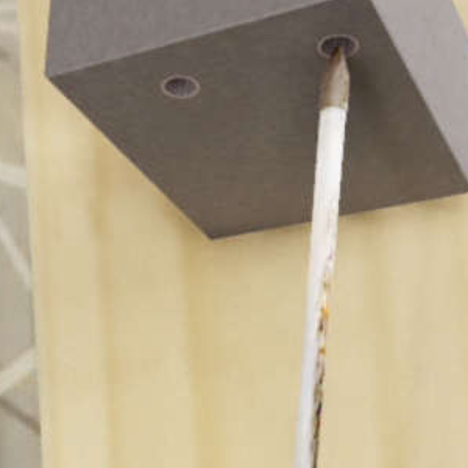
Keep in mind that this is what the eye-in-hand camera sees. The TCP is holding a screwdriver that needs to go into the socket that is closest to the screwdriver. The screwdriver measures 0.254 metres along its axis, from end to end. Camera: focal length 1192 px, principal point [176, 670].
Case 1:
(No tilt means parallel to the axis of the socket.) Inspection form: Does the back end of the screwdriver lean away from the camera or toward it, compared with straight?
The back end leans 4° away from the camera.
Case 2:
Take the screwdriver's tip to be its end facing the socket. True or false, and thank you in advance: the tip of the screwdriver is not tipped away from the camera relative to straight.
True
